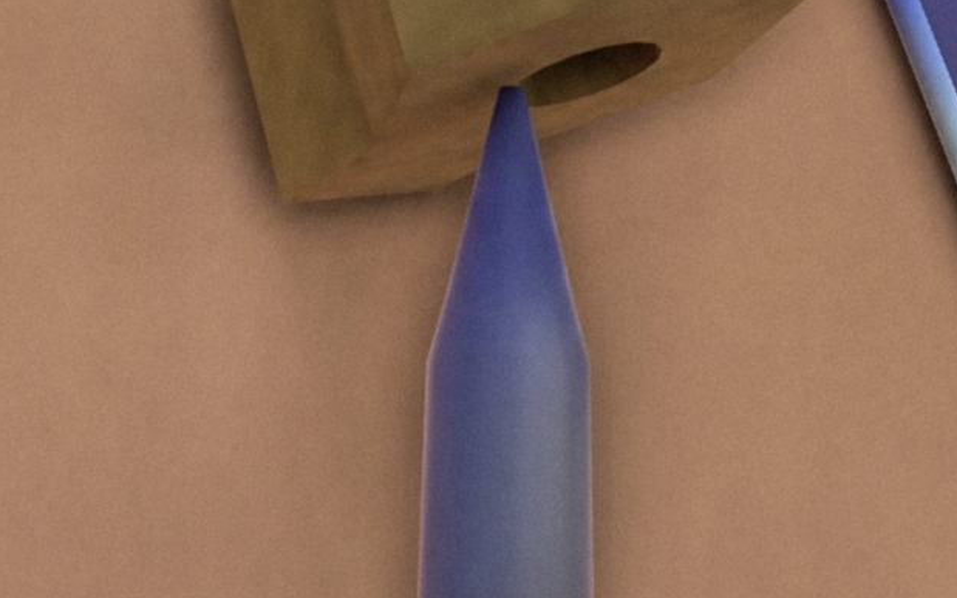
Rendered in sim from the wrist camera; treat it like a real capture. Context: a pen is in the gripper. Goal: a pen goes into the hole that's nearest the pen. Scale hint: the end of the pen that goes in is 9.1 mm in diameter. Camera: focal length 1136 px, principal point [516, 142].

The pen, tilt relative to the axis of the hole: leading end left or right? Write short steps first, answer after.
Leading end at [511, 88]
20 mm back along its center line: [507, 439]
If it were straight, that would be at [615, 424]
The difference has a component of 108.2 px left
At about 18.1 px/mm, that's 108.2 / 18.1 = 6.0 mm
Its tail end leans asin(6.0 / 20) = 17° that way, so its leading end points right
Answer: right

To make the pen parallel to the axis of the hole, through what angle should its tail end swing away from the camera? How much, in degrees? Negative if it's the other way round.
0

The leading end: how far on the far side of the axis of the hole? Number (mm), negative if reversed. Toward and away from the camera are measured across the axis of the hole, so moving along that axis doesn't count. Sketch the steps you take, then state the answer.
Leading end at [511, 88], hole at [583, 76]
Gap along the axis ≈ 0.9 mm
Pushed straight in, it lands at [507, 74]
Its miss has a component of 25.4 px toward the camera
Scale that way ≈ 4.41 px/mm
Offset = 25.4 / 4.41 = 5.8 mm
Answer: -5.8
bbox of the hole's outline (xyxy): [506, 42, 660, 107]
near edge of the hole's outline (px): [579, 53]
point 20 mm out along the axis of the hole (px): [684, 383]
